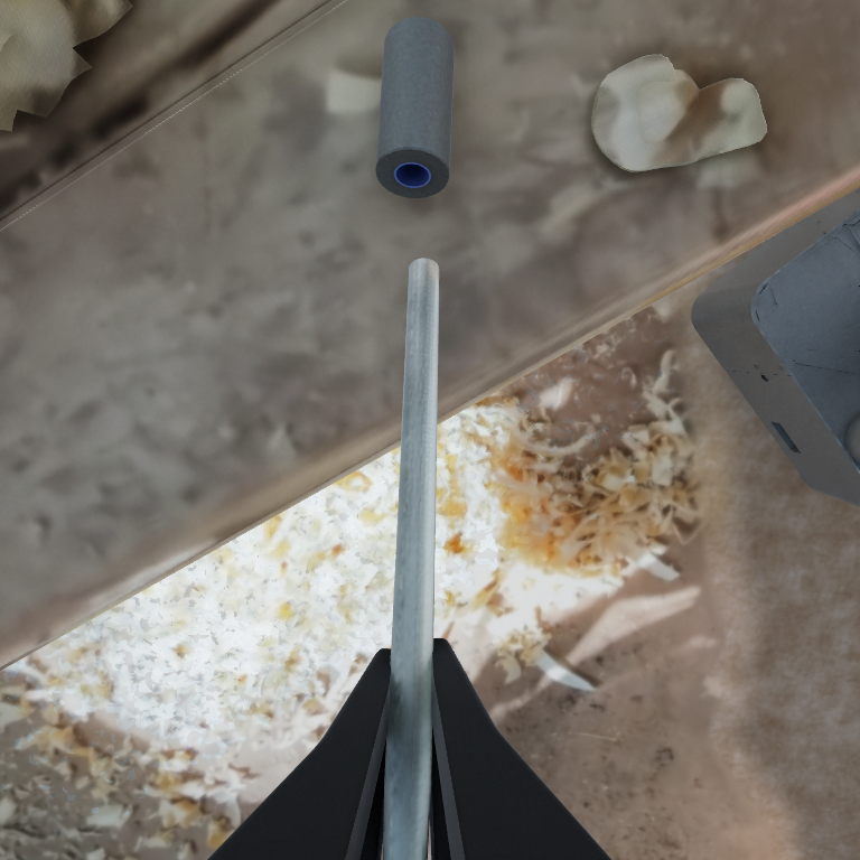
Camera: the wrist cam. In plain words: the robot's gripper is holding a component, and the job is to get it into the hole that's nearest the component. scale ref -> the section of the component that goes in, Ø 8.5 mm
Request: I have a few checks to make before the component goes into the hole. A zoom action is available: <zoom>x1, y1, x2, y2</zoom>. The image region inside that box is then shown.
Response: <zoom>290, 120, 570, 400</zoom>
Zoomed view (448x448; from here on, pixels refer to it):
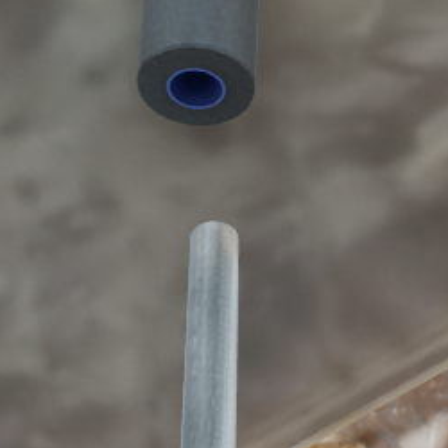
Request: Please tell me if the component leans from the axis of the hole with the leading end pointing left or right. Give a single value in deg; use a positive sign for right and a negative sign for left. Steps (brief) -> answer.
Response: Leading end at (214, 235)
30 mm back along its center line: (209, 380)
If it were straight, that would be at (206, 403)
The difference has a component of 1.3 px right
At about 6.19 px/mm, that's 1.3 / 6.19 = 0.2 mm
Its back end leans asin(0.2 / 30) = 0° that way
Answer: 0
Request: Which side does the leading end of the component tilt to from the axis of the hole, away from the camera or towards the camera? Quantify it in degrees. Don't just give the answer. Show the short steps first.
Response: If it were straight, the component would be seen about 63° from end-on
It's seen about 46° from end-on
Its back end leans 63 - 46 = 17° towards the camera, so its leading end points away from the camera
Answer: 17 degrees away
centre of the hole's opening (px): (196, 89)
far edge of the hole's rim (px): (195, 106)
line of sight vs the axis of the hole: 54 degrees
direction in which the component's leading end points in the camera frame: [0.02, -0.90, 0.44]
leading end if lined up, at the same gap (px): (188, 234)
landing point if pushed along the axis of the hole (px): (221, 90)
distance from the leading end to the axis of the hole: 4.6 mm
